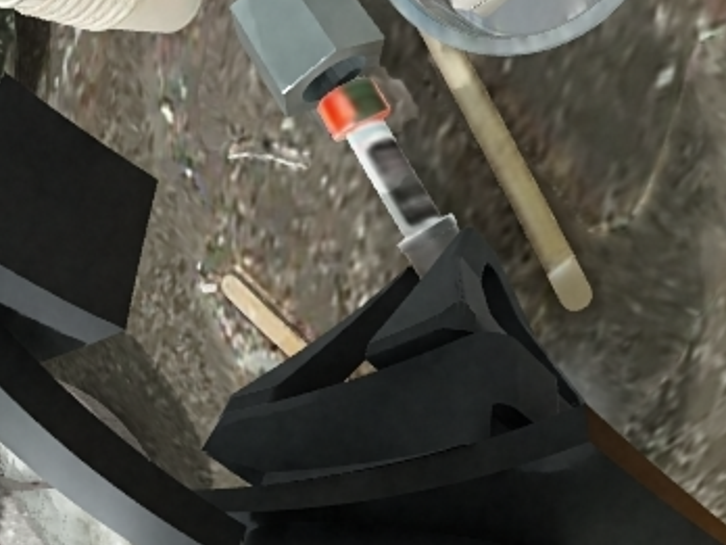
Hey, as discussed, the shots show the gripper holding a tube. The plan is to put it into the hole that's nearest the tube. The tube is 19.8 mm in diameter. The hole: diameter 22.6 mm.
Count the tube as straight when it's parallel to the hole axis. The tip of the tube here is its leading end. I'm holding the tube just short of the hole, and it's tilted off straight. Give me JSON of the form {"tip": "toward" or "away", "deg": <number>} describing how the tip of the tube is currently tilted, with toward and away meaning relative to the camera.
{"tip": "toward", "deg": 4.6}

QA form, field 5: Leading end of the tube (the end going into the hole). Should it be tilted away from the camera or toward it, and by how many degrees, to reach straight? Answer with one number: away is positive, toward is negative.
4.6°

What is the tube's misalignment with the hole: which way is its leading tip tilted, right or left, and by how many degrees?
Right, 4.4 degrees

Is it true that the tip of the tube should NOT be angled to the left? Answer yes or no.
no

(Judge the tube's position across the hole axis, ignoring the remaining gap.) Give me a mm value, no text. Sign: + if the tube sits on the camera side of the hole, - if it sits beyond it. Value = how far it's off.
-8.0
